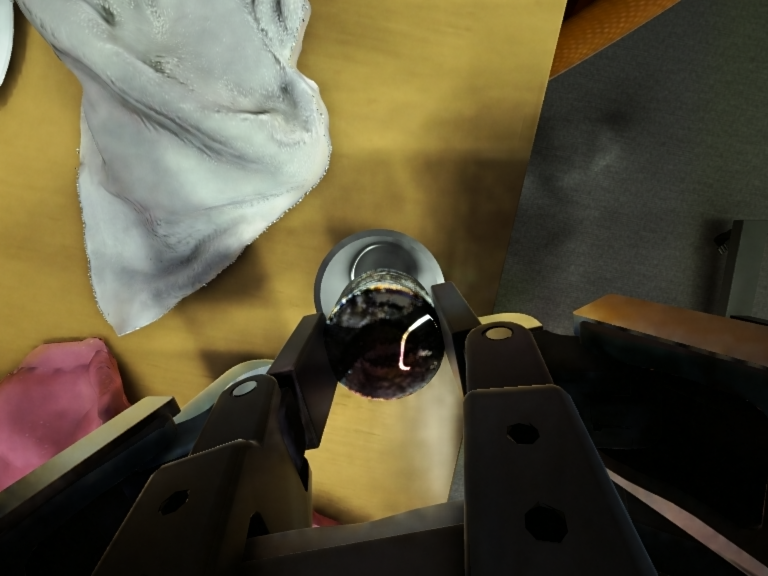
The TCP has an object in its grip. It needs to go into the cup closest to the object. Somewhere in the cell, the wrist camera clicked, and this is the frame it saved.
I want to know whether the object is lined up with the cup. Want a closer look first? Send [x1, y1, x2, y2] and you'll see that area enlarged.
[300, 190, 560, 450]
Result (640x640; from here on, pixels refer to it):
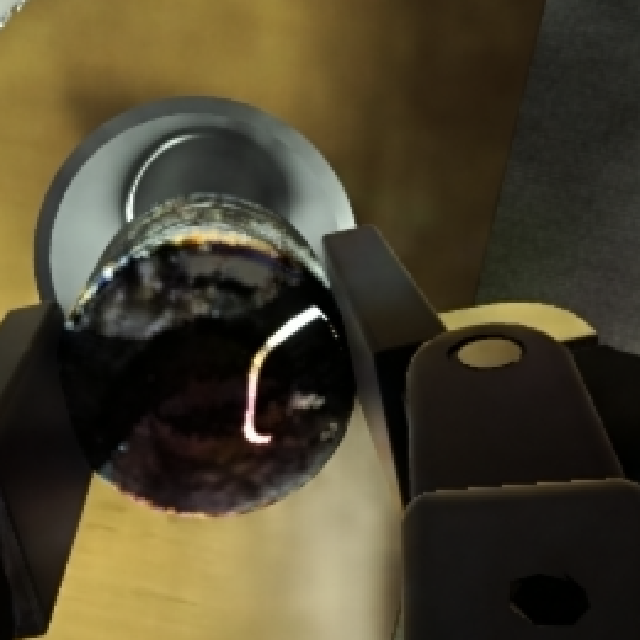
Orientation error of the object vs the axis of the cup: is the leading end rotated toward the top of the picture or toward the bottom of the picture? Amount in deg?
up, 6 degrees
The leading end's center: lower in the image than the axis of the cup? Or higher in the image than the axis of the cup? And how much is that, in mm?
lower, 5 mm
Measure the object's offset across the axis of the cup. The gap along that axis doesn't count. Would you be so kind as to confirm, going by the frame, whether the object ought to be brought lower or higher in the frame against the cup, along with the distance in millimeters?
Higher, 5 mm
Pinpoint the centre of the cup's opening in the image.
(195, 260)
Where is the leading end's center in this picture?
(208, 308)
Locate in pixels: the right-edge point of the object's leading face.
(327, 308)
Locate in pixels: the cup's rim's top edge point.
(195, 112)
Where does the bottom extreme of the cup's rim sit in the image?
(195, 400)
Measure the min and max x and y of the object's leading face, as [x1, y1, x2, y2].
[89, 192, 327, 416]
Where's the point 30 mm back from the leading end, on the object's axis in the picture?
(208, 390)
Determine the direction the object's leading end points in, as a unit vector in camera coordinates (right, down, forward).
[0.00, -0.25, 0.97]
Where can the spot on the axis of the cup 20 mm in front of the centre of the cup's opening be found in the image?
(191, 282)
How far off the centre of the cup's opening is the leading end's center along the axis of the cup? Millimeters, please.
Can't tell exactly from nearly end-on: probably 6 to 21 mm. A side view would help.
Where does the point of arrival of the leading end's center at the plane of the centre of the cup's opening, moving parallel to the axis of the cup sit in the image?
(209, 286)
